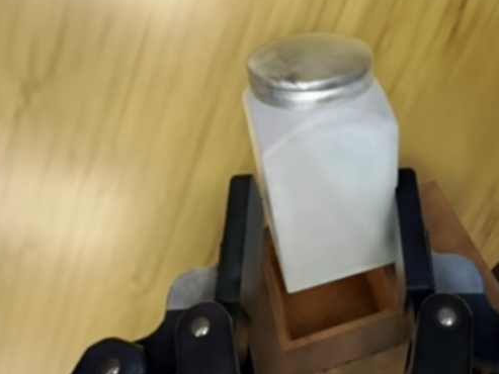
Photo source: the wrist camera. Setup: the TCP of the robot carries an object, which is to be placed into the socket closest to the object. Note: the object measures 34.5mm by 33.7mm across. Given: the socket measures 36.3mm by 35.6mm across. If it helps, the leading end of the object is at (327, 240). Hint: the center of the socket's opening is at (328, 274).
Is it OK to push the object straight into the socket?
No. Tilt the object's tail end 11° towards the camera, pivoting on its leading end. Shift the object 1.0 mm left and 7.4 mm towards the camera. Then push it straight in.
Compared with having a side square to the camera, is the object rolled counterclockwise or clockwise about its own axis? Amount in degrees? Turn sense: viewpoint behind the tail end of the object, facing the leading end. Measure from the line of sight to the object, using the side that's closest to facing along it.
13° counterclockwise
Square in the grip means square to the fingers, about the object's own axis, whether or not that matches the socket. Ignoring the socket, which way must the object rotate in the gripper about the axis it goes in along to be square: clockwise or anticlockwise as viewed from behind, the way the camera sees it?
clockwise
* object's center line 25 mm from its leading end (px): (322, 182)
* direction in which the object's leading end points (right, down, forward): [0.05, 0.81, 0.59]
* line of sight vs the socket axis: 29°
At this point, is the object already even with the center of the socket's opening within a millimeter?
no
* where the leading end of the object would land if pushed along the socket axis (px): (329, 255)
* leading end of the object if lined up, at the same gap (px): (327, 260)
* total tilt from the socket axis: 11°
